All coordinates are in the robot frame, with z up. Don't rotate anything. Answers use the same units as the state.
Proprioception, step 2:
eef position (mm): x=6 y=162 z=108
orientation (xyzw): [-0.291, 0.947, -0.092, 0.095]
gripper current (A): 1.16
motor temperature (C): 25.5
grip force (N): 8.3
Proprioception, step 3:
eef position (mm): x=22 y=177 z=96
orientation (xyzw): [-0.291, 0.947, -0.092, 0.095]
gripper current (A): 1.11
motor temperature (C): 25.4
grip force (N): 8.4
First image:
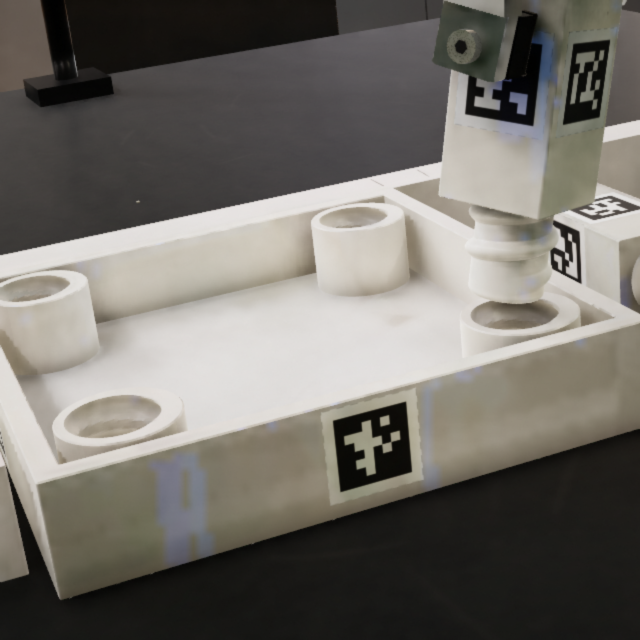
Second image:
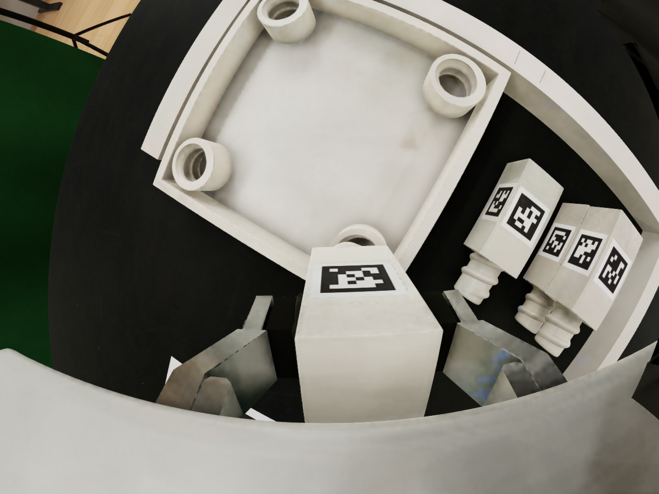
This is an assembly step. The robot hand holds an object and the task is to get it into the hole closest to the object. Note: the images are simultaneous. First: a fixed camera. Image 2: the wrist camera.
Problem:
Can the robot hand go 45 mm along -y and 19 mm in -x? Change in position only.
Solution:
x=-19 y=-45 z=0

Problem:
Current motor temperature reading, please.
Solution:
25.4 C
